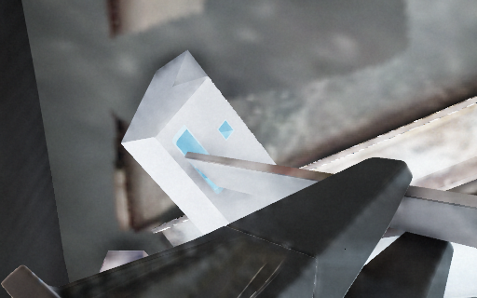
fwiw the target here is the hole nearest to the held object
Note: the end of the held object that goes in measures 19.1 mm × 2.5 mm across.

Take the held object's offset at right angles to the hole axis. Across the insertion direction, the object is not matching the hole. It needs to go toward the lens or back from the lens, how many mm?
Back from the lens, 1 mm.
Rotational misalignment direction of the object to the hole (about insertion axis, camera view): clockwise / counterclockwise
counterclockwise
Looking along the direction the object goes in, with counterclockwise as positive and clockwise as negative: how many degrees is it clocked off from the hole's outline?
11°
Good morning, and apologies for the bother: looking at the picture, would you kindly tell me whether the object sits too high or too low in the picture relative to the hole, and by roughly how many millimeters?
Too low, by 3 mm
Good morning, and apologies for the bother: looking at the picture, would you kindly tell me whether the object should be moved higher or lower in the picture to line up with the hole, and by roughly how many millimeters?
Higher, by 3 mm
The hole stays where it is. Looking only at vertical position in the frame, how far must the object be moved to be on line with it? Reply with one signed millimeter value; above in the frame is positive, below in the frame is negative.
+3 mm
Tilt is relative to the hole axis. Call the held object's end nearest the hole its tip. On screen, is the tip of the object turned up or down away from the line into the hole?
up
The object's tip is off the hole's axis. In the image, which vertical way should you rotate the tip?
Down
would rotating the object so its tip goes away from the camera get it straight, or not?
no
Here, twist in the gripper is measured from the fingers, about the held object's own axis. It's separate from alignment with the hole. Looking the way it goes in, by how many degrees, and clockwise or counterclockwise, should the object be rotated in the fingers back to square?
It should be rotated 11° clockwise back to square.
